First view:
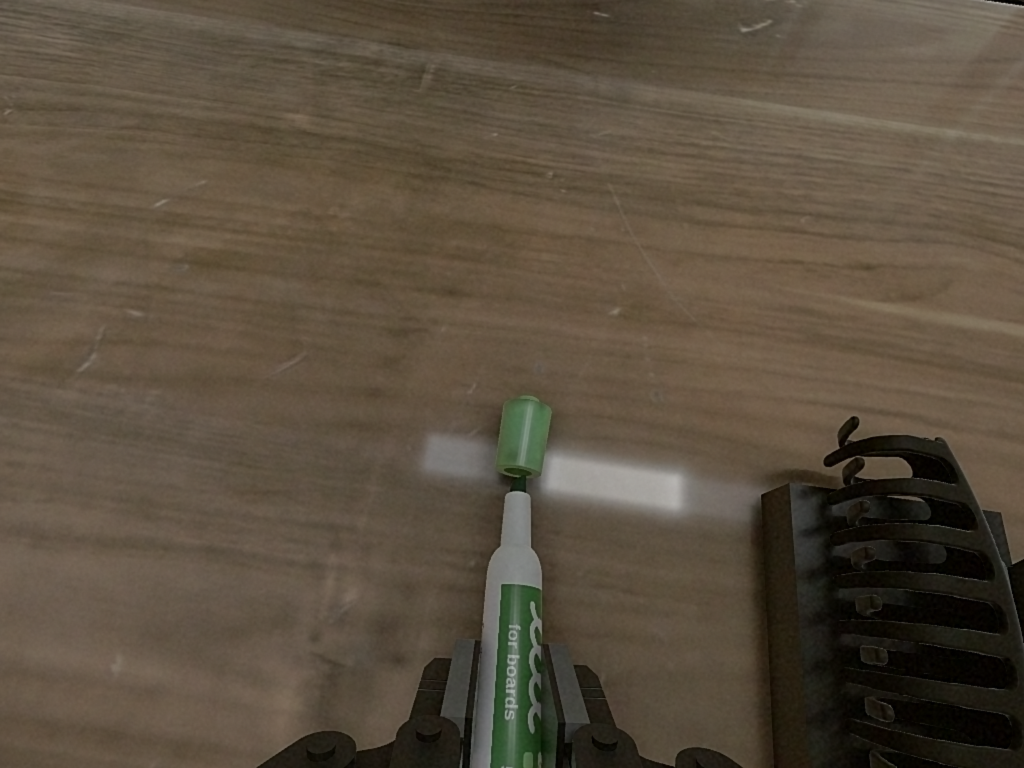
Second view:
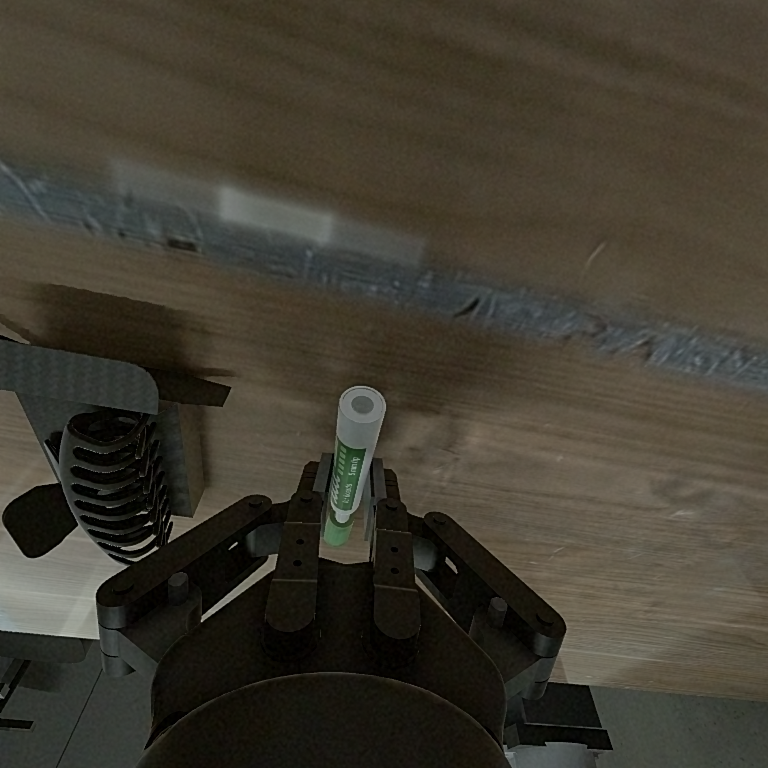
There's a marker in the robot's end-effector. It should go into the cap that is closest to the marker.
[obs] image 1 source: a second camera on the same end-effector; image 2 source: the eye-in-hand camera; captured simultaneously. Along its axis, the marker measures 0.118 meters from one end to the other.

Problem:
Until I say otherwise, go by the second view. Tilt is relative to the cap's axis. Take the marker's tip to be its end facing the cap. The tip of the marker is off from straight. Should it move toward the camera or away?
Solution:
toward

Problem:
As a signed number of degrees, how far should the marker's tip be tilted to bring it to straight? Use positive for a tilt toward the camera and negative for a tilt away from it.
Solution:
+10°

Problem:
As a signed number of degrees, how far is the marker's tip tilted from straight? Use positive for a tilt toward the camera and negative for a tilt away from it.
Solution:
-10°

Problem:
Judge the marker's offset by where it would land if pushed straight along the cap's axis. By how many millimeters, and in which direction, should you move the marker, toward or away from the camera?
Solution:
5.5 mm away from the camera

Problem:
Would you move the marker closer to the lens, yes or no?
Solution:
No

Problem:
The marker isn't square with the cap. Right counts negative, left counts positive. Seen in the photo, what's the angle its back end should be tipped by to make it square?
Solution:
-3°

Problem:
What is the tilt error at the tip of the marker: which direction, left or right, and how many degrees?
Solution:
Right, 3°
